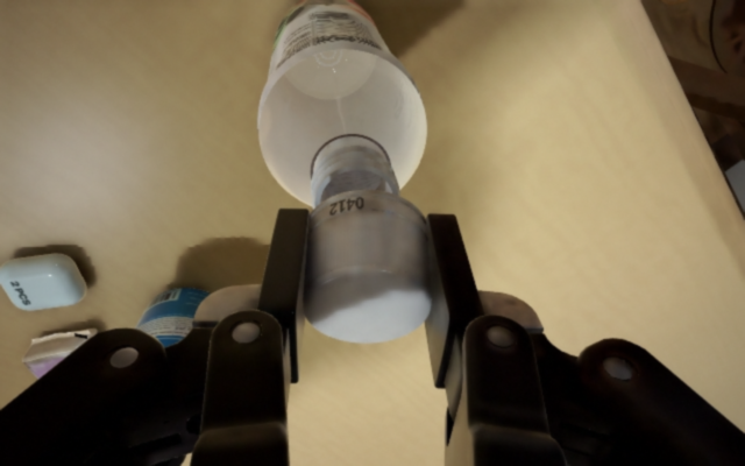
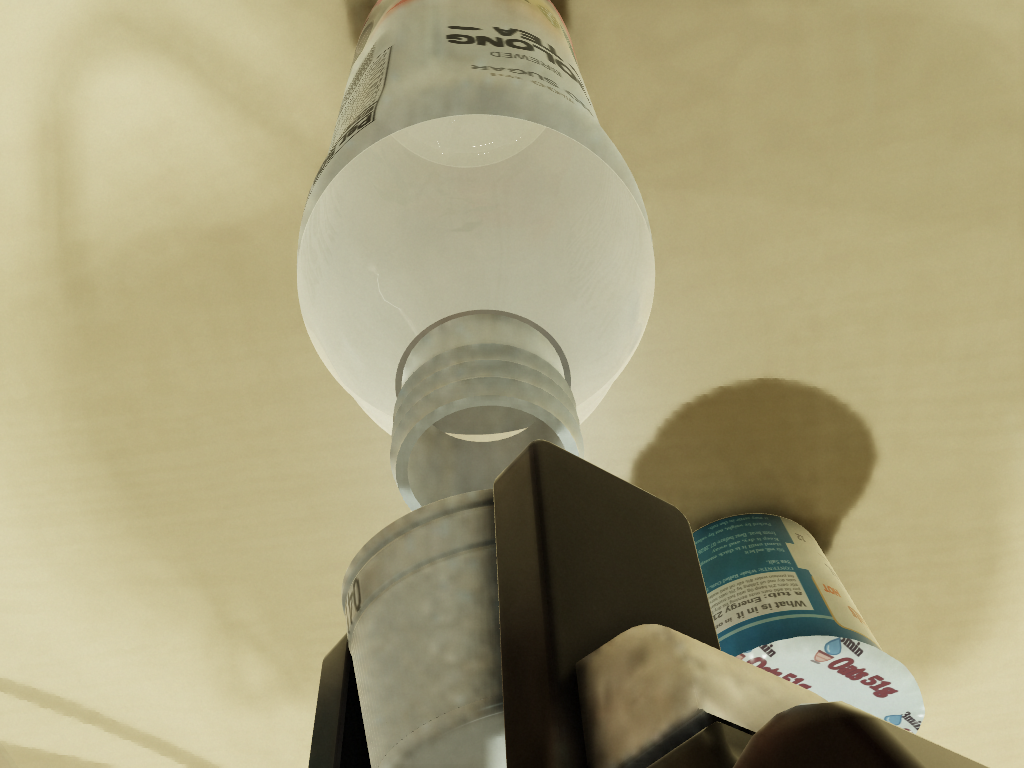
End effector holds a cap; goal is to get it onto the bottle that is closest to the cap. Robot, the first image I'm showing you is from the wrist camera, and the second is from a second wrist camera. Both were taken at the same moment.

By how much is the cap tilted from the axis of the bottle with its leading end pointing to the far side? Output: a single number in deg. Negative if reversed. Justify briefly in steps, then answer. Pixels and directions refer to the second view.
Leading end at (482, 574)
10 mm back along its center line: (498, 651)
If it were straight, that would be at (484, 640)
The difference has a component of 13.7 px to the far side
At about 6.33 px/mm, that's 13.7 / 6.33 = 2.2 mm
Its tail end leans asin(2.2 / 10) = 13° that way, so its leading end points to the near side
=> -13

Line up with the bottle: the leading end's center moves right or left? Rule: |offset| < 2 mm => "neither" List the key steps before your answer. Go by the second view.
Leading end at (482, 574), bottle at (488, 471)
Gap along the axis ≈ 20.8 mm
Pushed straight on, it lands at (477, 464)
Its miss has a component of 10.6 px left
Scale that way ≈ 7.42 px/mm
Offset = 10.6 / 7.42 = 1.4 mm
=> neither

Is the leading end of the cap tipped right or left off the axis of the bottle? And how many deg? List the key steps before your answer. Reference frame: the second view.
Leading end at (482, 574)
10 mm back along its center line: (498, 651)
If it were straight, that would be at (484, 640)
The difference has a component of 13.4 px right
At about 9.24 px/mm, that's 13.4 / 9.24 = 1.5 mm
Its tail end leans asin(1.5 / 10) = 9° that way, so its leading end points left
=> left, 9 degrees

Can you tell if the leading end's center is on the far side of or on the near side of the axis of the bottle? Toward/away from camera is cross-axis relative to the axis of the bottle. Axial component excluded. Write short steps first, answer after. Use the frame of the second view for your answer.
The second view: leading end at (482, 574), bottle at (488, 471)
The first view: leading end at (366, 235), bottle at (357, 203)
Let g be the gap along the axis, d the offset away from the second view's camera, and s the offset to the right in the second view
s ≈ -1.4 mm
In the second view it looks 11.8 mm out along the axis: 0.62 g + 0.78 d + 0.01 s = 11.8
In the first view it looks 0.7 mm across the axis (right is positive): -0.91 d + 0.42 s = 0.7
Solving: g = 20.8 mm, d = -1.4 mm
=> near side

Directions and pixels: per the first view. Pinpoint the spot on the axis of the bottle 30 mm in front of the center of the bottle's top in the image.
(368, 263)

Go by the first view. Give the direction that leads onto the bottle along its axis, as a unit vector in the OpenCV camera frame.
[-0.12, -0.54, 0.84]

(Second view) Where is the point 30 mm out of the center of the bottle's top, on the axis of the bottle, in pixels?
(498, 643)

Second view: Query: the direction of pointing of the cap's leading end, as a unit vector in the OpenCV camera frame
[-0.20, -0.70, 0.68]

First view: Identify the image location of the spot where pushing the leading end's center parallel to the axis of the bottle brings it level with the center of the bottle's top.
(358, 197)

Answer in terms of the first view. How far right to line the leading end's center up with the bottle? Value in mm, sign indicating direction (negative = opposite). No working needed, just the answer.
-0.7

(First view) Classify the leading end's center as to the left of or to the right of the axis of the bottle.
right
